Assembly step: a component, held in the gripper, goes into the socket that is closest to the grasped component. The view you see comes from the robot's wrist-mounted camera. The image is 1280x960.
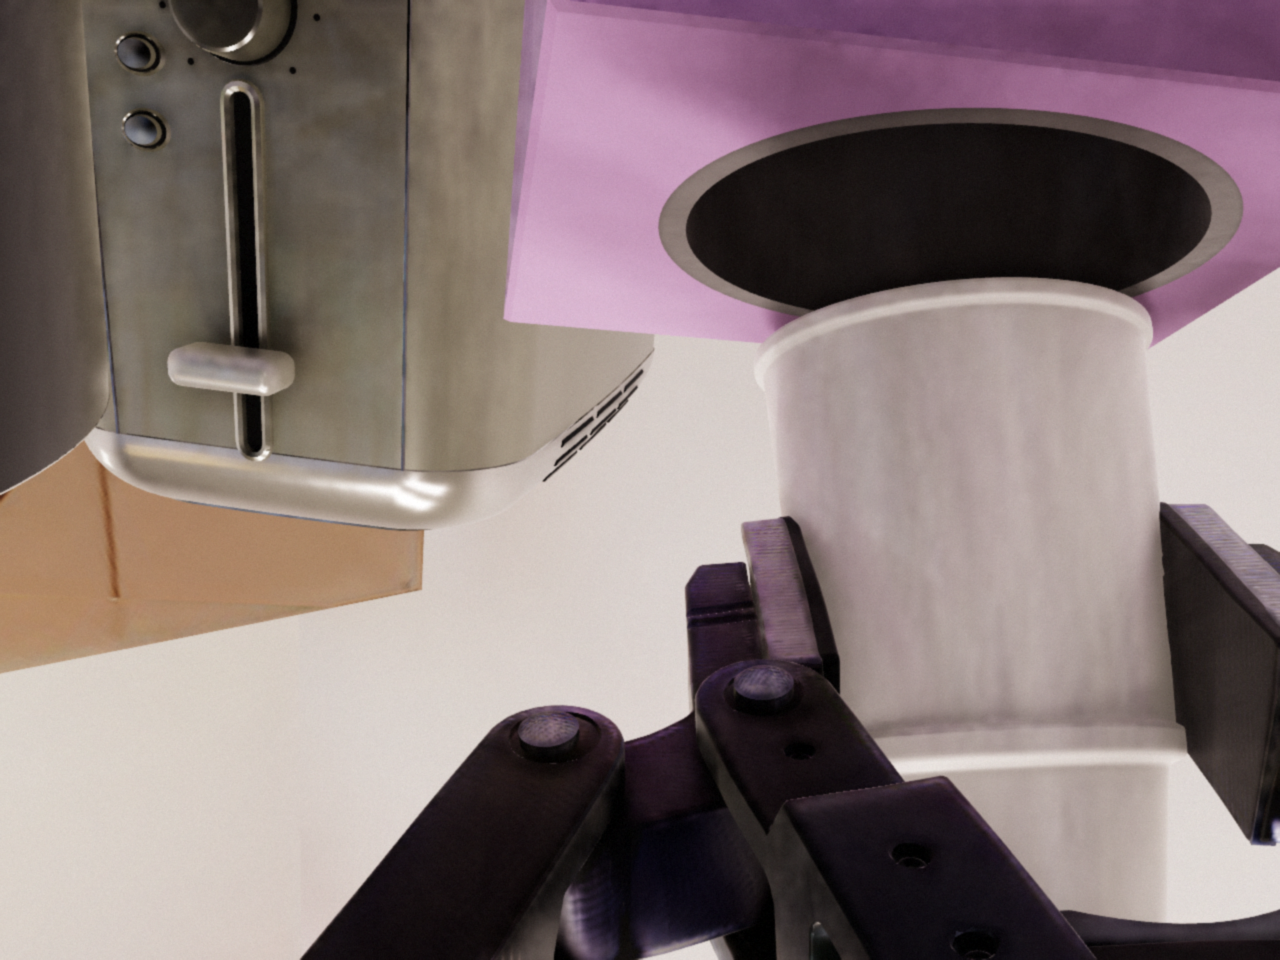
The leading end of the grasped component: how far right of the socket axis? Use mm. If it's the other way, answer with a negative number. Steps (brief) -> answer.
Leading end at (947, 346), socket at (939, 237)
Gap along the axis ≈ 3.5 mm
Pushed straight in, it lands at (947, 319)
Its miss has a component of 7.1 px right
Scale that way ≈ 9.23 px/mm
Offset = 7.1 / 9.23 = 0.8 mm
Answer: 0.8

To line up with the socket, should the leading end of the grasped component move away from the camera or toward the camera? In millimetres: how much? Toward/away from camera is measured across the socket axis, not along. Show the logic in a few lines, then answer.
Leading end at (947, 346), socket at (939, 237)
Gap along the axis ≈ 3.5 mm
Pushed straight in, it lands at (947, 319)
Its miss has a component of 81.2 px away from the camera
Scale that way ≈ 3.23 px/mm
Offset = 81.2 / 3.23 = 25.1 mm
Answer: Toward, 25.1 mm

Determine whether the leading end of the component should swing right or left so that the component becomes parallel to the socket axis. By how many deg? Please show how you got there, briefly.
Leading end at (947, 346)
50 mm back along its center line: (990, 776)
If it were straight, that would be at (950, 776)
The difference has a component of 40.4 px right
At about 9.29 px/mm, that's 40.4 / 9.29 = 4.3 mm
Its rear end leans asin(4.3 / 50) = 5° that way, so its leading end points left
Answer: Right, 5 degrees

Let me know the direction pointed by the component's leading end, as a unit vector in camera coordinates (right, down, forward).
[-0.04, -0.97, 0.24]

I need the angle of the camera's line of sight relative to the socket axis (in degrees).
68 degrees
